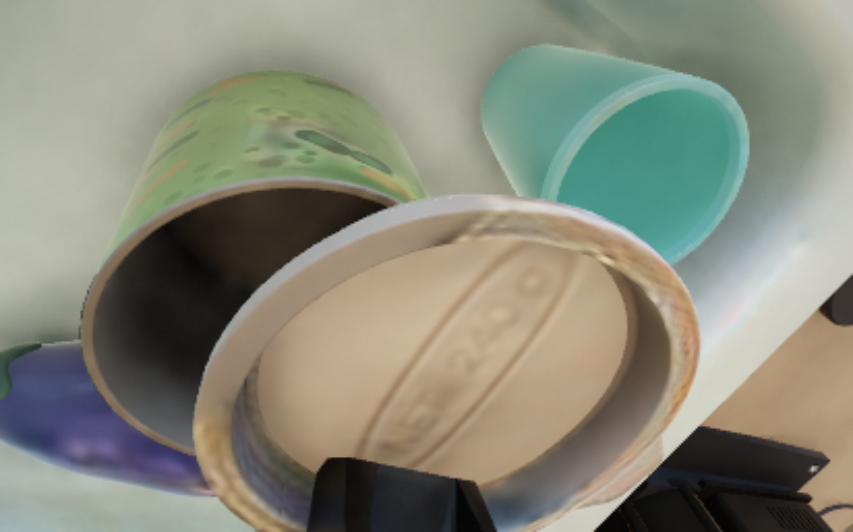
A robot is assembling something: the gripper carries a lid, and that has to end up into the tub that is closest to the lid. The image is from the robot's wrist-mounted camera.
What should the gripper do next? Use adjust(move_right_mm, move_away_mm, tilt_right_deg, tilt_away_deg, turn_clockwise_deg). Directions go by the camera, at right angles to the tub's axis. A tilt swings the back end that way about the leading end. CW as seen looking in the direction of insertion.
adjust(-21.5, 4.9, 5, 0, 0)
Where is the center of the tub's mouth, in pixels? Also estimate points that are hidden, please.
x=299, y=346
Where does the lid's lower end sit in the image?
x=451, y=373
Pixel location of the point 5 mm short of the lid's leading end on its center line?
x=457, y=400
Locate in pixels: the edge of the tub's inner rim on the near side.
x=249, y=189
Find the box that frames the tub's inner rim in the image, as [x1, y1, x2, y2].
[94, 186, 465, 460]
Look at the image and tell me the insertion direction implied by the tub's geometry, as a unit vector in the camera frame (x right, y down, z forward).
[-0.28, -0.55, 0.79]
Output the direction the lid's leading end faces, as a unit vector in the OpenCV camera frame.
[-0.19, -0.56, 0.80]
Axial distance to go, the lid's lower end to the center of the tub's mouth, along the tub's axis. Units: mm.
19 mm
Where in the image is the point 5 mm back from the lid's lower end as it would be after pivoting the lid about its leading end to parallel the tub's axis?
x=461, y=399
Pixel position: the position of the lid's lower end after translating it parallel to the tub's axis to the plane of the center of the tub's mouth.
x=420, y=295
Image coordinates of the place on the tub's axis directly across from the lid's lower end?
x=306, y=436
